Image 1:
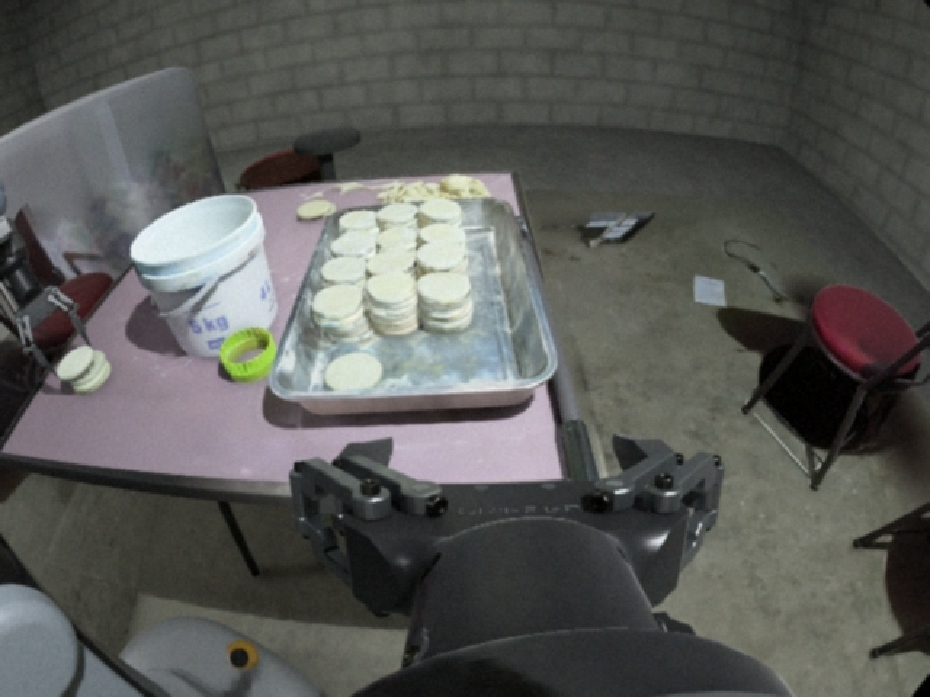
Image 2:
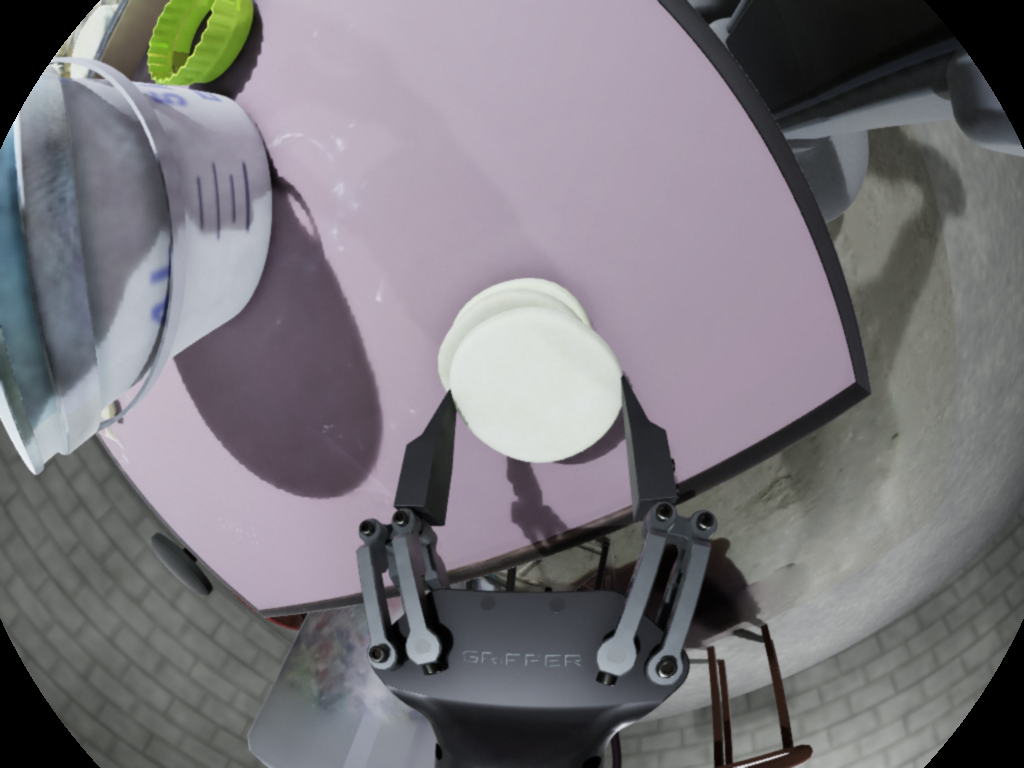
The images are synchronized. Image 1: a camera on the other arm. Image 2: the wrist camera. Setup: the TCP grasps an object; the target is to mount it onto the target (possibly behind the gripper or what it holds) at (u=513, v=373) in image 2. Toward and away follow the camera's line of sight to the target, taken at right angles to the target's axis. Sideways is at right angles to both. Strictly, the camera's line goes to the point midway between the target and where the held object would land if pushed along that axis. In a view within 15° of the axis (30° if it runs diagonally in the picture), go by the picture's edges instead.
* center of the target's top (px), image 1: [84, 365]
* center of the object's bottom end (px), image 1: [76, 364]
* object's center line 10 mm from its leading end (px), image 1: [73, 360]
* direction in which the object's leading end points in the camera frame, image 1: [0.09, 0.73, 0.67]
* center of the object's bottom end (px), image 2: [536, 386]
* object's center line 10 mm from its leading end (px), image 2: [535, 398]
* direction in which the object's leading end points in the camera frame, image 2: [0.11, -0.49, 0.86]
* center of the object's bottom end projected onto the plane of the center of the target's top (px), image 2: [538, 377]
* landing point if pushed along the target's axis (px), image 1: [79, 368]

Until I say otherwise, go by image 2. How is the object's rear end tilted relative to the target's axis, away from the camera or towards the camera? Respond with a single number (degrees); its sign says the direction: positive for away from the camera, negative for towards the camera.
1

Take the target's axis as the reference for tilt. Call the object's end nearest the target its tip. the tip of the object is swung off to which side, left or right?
left

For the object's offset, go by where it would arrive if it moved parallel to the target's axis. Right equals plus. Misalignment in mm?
12 mm

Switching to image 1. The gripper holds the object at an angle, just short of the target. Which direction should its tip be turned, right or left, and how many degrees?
Left, 2 degrees

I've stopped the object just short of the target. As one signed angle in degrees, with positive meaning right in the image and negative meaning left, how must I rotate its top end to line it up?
2°
